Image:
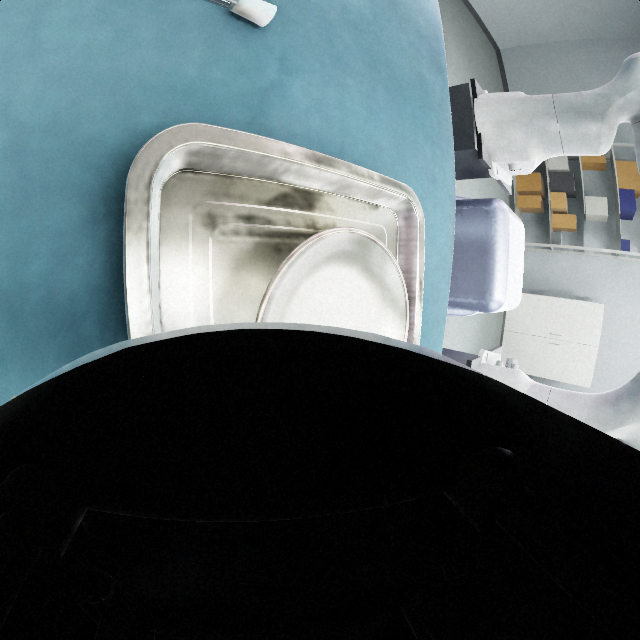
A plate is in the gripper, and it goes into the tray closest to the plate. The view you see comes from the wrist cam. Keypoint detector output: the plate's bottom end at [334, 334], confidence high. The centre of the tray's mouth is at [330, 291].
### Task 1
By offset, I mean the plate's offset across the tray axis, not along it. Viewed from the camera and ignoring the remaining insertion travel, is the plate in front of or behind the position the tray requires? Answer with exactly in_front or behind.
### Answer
behind
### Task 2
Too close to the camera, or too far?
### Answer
Too far.
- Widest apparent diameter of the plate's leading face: 145 px
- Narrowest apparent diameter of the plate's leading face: 102 px
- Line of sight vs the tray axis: 45°
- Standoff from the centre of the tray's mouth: 4.2 mm
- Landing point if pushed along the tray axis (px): [329, 333]
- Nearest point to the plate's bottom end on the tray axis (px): [335, 292]
